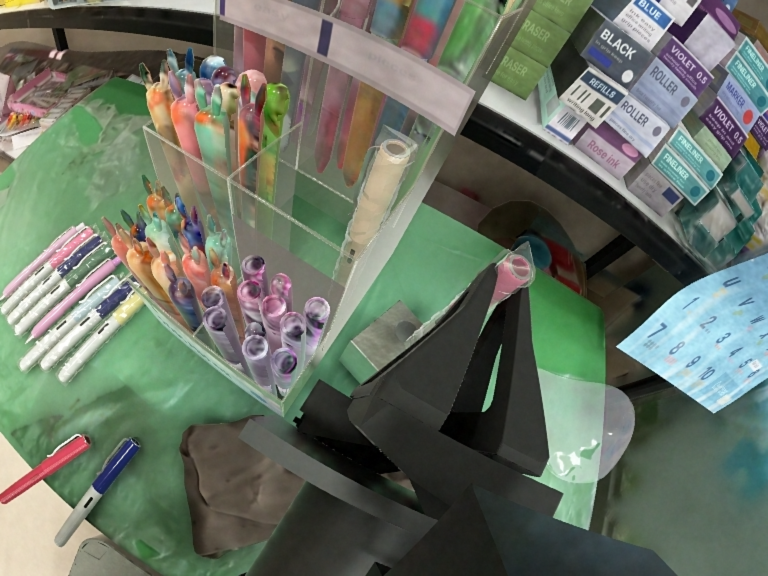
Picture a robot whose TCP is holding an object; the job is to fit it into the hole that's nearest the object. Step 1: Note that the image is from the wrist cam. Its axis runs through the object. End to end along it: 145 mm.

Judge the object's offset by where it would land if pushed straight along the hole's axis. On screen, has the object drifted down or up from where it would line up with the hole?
Down

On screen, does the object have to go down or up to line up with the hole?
Up

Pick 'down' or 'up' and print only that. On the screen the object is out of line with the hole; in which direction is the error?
down

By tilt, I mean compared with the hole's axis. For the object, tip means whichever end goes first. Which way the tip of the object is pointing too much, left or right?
It points too much to the right.

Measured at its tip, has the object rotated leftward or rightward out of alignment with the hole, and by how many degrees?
Rightward, 3°

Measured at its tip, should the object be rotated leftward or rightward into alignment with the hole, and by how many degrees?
Leftward, 3°

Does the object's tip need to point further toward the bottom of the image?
Yes

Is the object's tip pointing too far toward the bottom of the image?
No

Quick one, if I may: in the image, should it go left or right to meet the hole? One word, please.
left

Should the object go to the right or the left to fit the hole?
It should go to the left.

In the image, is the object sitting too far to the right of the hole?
Yes
